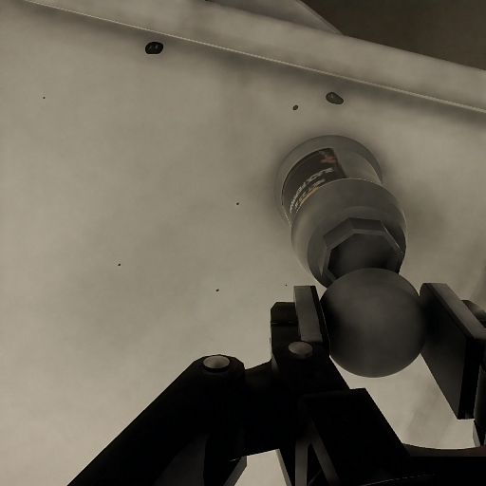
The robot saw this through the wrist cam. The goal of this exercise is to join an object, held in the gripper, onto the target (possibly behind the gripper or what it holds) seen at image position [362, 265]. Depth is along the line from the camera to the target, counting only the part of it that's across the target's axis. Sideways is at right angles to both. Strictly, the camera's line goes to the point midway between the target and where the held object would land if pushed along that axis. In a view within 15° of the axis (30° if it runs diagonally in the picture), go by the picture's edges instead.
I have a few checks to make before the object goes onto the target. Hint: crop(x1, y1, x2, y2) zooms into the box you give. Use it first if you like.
crop(246, 170, 486, 410)
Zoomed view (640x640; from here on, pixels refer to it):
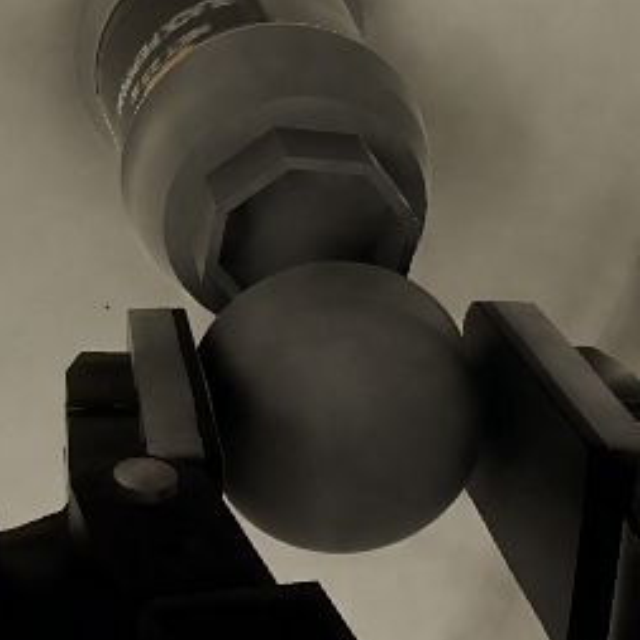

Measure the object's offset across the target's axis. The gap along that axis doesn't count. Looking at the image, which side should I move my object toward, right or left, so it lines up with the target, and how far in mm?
Right, 4.2 mm

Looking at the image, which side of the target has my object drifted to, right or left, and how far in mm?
Left, 4.2 mm

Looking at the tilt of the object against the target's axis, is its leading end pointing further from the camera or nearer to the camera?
further

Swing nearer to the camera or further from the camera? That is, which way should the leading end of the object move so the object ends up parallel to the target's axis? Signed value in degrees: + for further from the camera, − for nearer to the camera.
-7

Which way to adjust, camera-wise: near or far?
Near.

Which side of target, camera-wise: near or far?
Far.
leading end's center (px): (328, 393)
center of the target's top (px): (310, 253)
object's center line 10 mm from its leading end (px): (346, 436)
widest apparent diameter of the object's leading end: 287 px
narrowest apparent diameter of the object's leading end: 252 px
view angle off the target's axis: 31°
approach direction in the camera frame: [-0.02, -0.43, 0.90]
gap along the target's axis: 10.5 mm
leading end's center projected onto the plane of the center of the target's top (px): (308, 343)
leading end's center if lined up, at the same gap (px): (331, 300)
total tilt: 7°
